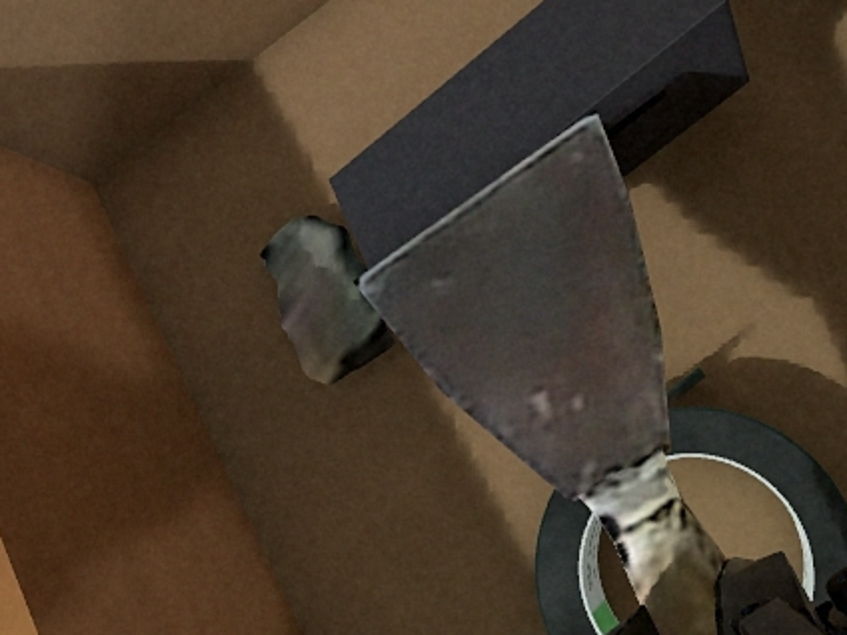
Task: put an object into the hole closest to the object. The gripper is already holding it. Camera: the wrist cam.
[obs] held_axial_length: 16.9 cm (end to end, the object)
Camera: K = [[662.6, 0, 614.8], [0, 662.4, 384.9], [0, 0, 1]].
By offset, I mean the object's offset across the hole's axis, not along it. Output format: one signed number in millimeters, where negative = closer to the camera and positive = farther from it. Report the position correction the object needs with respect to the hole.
21.2
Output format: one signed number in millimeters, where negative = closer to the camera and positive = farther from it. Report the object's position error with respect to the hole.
-21.2
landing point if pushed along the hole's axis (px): [453, 169]
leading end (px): [469, 198]
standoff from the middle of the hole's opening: 10.9 mm
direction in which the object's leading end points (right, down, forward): [-0.50, -0.85, 0.16]
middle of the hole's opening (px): [550, 178]
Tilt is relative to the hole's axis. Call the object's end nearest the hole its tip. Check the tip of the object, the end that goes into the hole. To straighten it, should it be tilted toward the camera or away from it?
Away from it
